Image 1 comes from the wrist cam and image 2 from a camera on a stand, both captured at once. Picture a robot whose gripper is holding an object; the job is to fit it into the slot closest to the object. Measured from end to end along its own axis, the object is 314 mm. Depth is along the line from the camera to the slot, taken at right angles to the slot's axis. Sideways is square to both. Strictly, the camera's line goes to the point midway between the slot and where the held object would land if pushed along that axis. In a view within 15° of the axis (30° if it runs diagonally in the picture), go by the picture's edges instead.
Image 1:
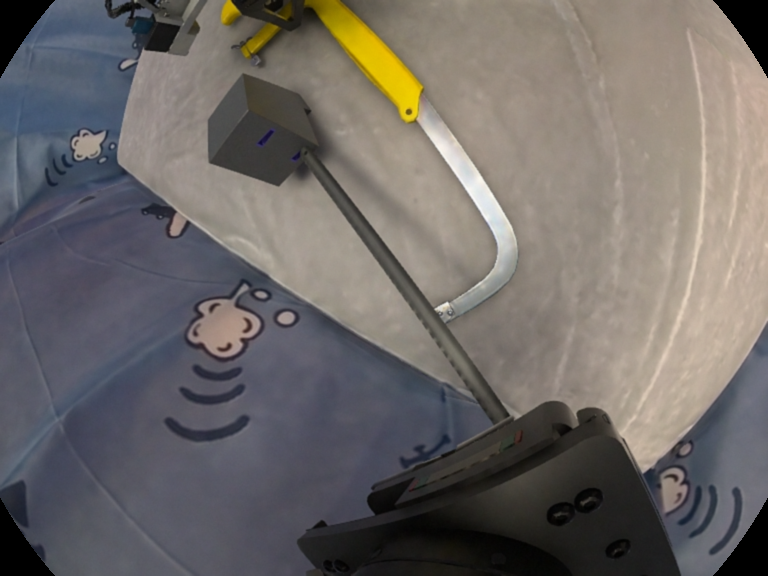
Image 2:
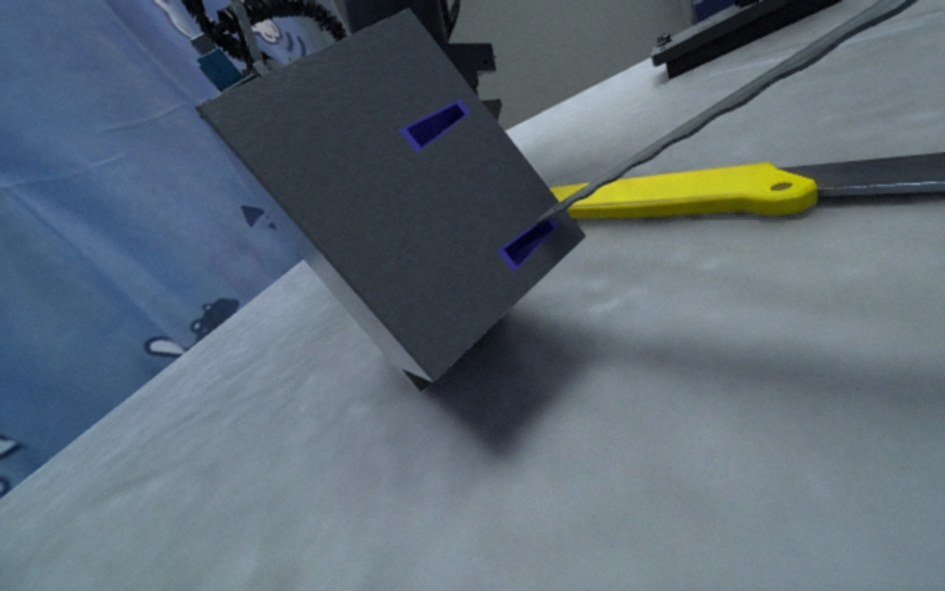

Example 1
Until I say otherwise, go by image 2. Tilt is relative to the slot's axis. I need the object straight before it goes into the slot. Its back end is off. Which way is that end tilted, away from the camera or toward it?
Away from the camera.
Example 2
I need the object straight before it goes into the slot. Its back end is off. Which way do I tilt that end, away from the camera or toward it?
Toward the camera.
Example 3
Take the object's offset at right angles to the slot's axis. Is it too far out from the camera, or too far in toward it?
Too far out from the camera, 5.0 mm.
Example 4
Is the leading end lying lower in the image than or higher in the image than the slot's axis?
higher
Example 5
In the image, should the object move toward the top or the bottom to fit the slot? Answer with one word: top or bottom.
bottom
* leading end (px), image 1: (302, 148)
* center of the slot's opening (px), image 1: (300, 153)
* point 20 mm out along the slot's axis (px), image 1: (306, 171)
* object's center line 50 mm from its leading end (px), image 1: (331, 187)
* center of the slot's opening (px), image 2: (532, 241)
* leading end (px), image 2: (540, 218)
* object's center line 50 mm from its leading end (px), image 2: (819, 47)
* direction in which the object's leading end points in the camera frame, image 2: [-0.48, 0.21, 0.85]
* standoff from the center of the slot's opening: 0.6 mm
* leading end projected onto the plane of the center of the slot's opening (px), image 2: (539, 219)
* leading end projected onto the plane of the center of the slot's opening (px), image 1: (302, 148)
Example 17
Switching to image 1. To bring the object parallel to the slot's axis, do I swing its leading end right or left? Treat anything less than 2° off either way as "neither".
right
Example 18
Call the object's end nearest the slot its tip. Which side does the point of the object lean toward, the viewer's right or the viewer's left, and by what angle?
The viewer's left, 11°
